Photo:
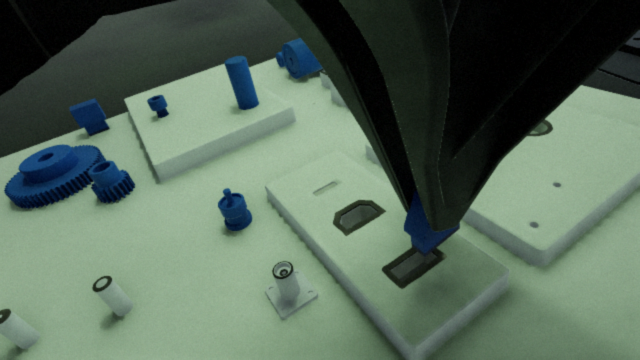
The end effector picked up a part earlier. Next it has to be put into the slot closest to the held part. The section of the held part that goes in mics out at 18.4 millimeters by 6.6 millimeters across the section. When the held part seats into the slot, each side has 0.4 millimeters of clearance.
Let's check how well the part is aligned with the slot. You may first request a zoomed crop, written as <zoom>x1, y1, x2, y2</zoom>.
<zoom>360, 200, 500, 340</zoom>
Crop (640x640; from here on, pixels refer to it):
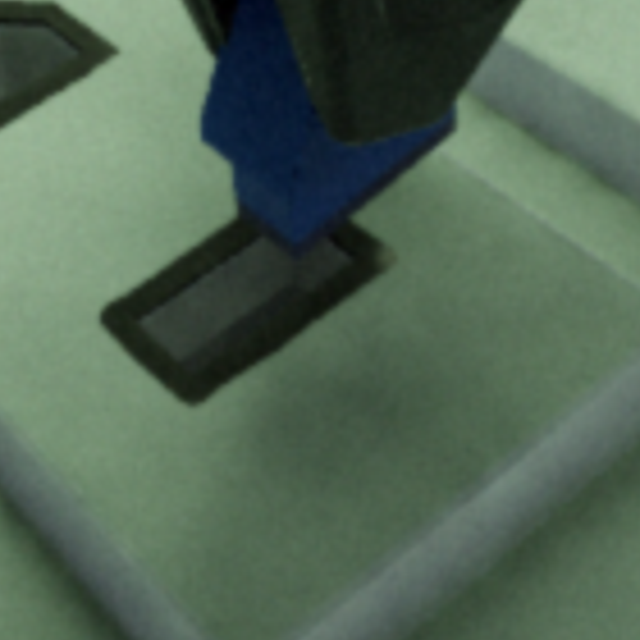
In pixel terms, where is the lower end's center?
x=346, y=171
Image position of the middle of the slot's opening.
x=245, y=287
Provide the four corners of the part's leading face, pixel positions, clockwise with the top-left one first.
x=236, y=212, x=393, y=88, x=456, y=131, x=296, y=261
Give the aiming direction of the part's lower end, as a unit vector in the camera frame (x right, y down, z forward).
[0.24, 0.72, 0.65]
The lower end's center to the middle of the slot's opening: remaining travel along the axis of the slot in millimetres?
13 mm
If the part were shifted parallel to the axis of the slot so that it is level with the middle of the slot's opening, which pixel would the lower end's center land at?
x=340, y=269
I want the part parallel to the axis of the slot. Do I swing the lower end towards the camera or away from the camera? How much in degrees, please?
Towards, 5 deg
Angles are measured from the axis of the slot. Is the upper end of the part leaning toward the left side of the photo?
Yes
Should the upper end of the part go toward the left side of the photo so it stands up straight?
No
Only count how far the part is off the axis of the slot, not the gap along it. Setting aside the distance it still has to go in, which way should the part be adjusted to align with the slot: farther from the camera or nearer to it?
Nearer
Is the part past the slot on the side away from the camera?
Yes
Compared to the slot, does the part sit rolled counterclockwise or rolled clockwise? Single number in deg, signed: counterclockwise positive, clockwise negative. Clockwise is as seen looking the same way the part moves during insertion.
+1
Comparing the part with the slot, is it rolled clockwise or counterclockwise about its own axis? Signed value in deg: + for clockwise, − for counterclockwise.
-1
